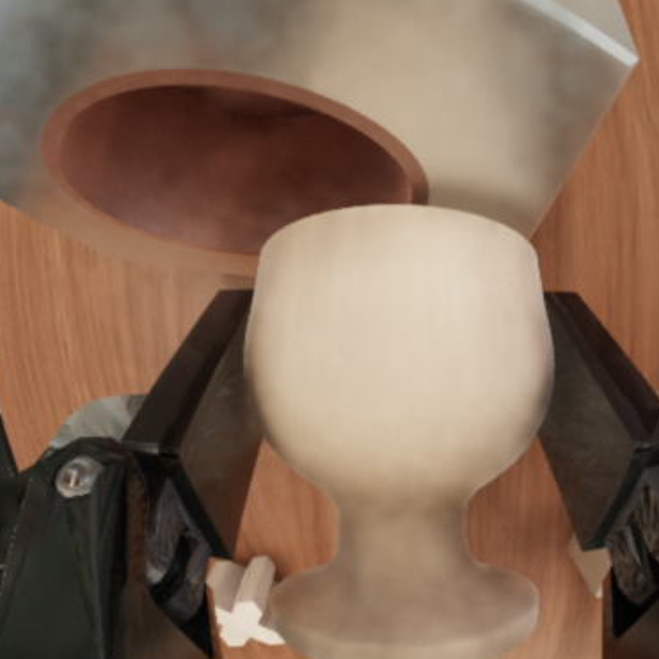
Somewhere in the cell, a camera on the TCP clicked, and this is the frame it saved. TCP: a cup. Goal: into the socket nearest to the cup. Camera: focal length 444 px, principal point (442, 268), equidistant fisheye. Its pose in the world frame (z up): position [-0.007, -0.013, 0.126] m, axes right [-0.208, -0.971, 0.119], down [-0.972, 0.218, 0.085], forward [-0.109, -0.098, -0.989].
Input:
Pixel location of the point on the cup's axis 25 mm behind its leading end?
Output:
(399, 421)
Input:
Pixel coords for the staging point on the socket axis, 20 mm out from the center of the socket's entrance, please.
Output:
(213, 348)
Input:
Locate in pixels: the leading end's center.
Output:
(398, 270)
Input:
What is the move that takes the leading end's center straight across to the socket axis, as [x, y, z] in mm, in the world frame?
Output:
[12.0, 21.3, 18.2]
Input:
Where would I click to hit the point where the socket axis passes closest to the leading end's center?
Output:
(225, 229)
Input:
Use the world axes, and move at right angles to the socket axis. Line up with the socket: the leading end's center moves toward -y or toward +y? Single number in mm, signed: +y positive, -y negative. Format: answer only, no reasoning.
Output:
21.3
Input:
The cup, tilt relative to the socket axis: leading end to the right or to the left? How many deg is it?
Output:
right, 1°
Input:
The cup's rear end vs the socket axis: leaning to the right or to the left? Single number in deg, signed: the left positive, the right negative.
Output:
1
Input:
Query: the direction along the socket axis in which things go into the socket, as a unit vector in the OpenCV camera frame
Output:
[-0.02, -0.96, 0.26]
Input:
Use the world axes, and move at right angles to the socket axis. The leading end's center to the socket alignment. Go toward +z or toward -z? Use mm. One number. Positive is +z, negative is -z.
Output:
18.2
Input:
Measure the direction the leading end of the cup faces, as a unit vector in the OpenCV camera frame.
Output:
[-0.03, -0.93, 0.36]
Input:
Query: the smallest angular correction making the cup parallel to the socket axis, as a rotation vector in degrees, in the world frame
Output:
[-1, -6, 0]
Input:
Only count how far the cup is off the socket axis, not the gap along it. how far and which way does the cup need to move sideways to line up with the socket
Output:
26.3 mm left
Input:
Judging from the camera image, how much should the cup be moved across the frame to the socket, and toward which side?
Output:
26.3 mm toward the left
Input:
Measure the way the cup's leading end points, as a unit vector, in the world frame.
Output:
[0.87, -0.21, -0.44]
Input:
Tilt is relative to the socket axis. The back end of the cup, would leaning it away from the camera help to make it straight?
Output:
Yes
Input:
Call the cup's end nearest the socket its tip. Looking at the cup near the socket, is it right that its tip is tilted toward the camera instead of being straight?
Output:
No
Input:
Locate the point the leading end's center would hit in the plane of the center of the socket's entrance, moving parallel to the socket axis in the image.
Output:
(398, 245)
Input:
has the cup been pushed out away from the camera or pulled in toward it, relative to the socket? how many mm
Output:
pushed out away from the camera, 15.4 mm
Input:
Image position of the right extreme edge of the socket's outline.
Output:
(407, 210)
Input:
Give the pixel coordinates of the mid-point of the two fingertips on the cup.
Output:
(396, 334)
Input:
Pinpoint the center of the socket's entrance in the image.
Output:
(229, 198)
